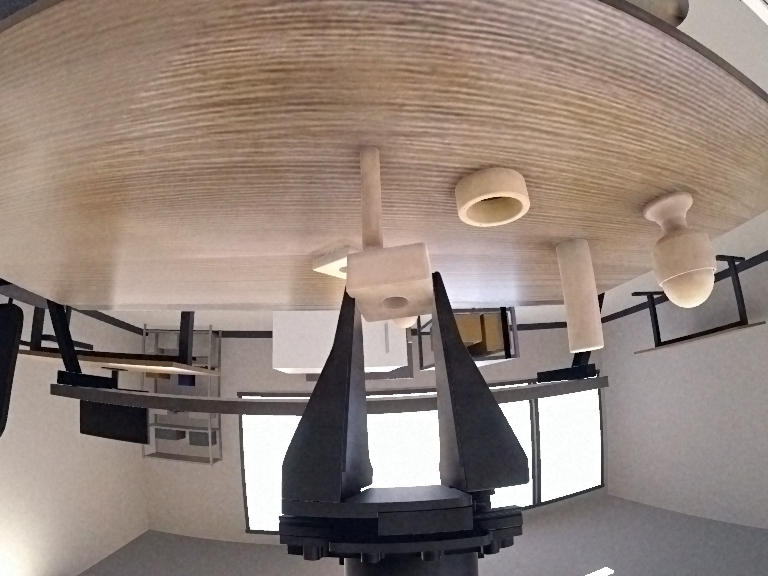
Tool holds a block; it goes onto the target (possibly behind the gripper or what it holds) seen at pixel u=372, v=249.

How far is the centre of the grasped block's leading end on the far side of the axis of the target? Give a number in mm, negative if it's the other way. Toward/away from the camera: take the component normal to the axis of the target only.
-2.5
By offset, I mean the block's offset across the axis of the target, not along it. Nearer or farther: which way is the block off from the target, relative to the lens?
Nearer
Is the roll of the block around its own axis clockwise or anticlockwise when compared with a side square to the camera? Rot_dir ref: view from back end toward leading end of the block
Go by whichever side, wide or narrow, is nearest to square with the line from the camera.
anticlockwise
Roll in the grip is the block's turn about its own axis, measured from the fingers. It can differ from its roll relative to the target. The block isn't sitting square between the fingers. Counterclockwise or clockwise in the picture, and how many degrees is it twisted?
Counterclockwise, 9°
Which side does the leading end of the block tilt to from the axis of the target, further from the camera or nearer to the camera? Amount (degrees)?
further, 14°
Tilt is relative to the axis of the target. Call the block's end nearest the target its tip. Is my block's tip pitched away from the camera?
Yes.
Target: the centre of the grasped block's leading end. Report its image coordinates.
(392, 268)
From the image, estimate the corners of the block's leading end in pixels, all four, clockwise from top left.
(345, 254), (425, 240), (434, 280), (365, 290)
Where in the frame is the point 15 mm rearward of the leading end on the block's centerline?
(395, 301)
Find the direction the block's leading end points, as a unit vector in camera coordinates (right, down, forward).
[-0.04, -0.87, 0.50]
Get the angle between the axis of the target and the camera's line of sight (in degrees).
68°
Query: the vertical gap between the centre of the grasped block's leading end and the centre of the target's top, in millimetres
9.3 mm
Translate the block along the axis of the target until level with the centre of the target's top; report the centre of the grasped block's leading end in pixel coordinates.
(391, 246)
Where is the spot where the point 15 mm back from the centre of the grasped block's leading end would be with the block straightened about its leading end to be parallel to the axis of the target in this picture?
(394, 305)
